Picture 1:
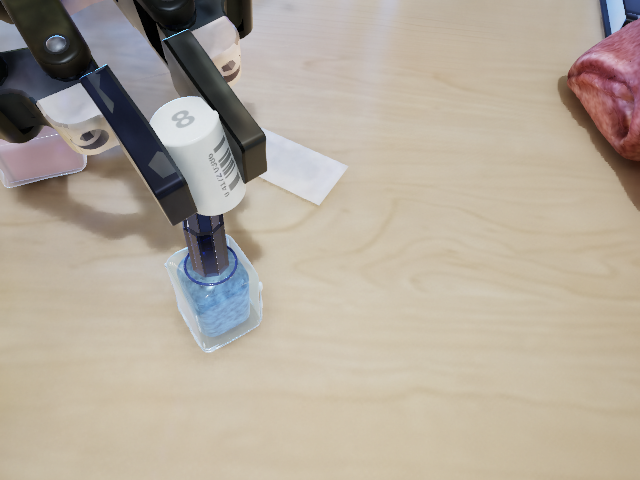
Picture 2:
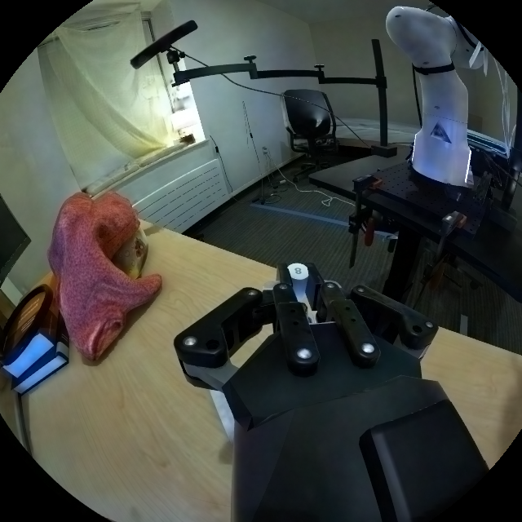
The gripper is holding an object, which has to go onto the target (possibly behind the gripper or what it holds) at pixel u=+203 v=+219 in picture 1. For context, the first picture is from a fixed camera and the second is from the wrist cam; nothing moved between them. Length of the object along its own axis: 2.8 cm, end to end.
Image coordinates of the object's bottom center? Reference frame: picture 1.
[216, 191]
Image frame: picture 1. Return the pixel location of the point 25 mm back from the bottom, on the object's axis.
[186, 127]
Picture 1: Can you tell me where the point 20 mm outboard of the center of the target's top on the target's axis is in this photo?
[194, 174]
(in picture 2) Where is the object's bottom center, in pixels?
[293, 294]
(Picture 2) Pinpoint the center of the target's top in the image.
[299, 308]
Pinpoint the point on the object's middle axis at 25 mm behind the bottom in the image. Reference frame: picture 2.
[297, 273]
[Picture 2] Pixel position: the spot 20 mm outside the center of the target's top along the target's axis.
[298, 293]
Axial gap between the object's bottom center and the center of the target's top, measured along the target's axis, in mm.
15.0 mm
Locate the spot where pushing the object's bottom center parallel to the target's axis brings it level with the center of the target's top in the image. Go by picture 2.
[294, 304]
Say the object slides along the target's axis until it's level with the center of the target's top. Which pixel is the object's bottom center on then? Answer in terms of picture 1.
[220, 224]
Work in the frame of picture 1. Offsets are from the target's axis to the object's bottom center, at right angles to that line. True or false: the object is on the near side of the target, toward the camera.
True
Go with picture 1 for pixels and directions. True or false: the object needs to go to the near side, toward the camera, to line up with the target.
False
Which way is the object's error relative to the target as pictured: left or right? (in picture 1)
Right
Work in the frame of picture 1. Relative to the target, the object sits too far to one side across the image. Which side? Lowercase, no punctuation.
right
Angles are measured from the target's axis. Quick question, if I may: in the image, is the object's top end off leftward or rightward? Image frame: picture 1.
It is off 11.6° leftward.
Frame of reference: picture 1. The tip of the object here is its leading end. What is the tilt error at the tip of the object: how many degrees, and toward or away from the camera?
1.8° away from the camera
